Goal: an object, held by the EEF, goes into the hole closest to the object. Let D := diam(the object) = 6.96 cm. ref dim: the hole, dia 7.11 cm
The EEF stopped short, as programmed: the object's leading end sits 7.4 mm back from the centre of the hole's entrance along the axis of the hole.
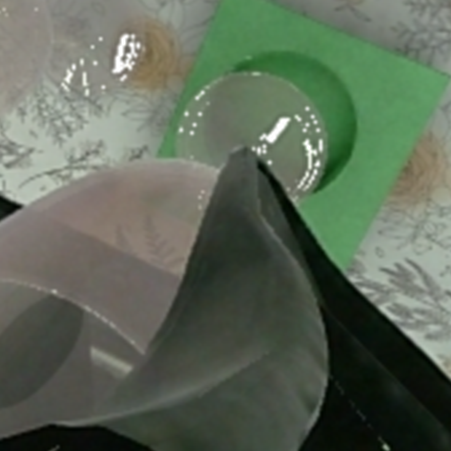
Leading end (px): (249, 147)
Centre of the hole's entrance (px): (277, 128)
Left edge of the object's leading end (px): (176, 143)
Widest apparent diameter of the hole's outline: 154 px
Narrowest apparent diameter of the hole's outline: 150 px
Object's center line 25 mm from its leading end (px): (240, 158)
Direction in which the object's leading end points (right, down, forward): [0.28, -0.22, 0.94]
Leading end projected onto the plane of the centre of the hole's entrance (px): (251, 144)

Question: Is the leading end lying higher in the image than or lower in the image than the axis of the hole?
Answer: Lower

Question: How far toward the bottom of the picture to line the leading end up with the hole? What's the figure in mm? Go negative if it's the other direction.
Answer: -8.4

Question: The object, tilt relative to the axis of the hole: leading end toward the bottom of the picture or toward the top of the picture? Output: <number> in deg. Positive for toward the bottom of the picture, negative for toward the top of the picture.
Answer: -1
